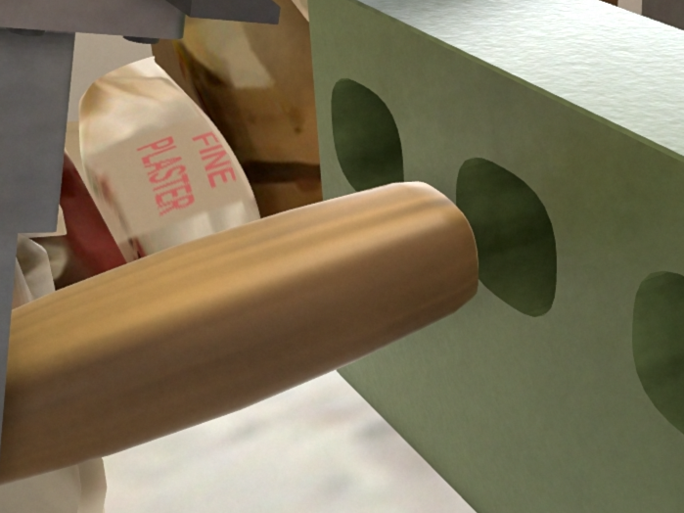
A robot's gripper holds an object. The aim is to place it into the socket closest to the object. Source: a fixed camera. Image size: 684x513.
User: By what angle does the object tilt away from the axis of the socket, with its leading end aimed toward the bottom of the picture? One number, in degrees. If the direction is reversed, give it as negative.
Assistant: -3
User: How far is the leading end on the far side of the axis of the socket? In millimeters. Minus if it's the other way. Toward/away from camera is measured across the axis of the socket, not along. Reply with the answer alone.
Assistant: -2.0
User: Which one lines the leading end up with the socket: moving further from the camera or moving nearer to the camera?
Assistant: further
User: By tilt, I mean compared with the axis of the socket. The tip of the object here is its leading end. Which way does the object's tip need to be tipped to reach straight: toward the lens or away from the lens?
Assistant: Away from the lens, by 4°.
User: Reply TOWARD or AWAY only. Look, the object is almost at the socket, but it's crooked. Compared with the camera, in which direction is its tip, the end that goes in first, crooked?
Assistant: TOWARD
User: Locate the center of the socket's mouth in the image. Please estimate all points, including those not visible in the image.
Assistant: (503, 236)
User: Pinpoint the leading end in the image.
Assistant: (450, 237)
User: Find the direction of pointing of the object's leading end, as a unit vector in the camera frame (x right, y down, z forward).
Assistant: [0.85, -0.31, 0.42]
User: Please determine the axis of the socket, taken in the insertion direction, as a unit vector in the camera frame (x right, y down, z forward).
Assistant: [0.84, -0.26, 0.47]
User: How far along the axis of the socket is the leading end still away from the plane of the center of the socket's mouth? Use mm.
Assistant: 11.4 mm
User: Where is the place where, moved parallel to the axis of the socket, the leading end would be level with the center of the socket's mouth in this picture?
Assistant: (504, 220)
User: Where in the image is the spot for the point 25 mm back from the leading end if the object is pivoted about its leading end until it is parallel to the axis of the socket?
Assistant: (320, 277)
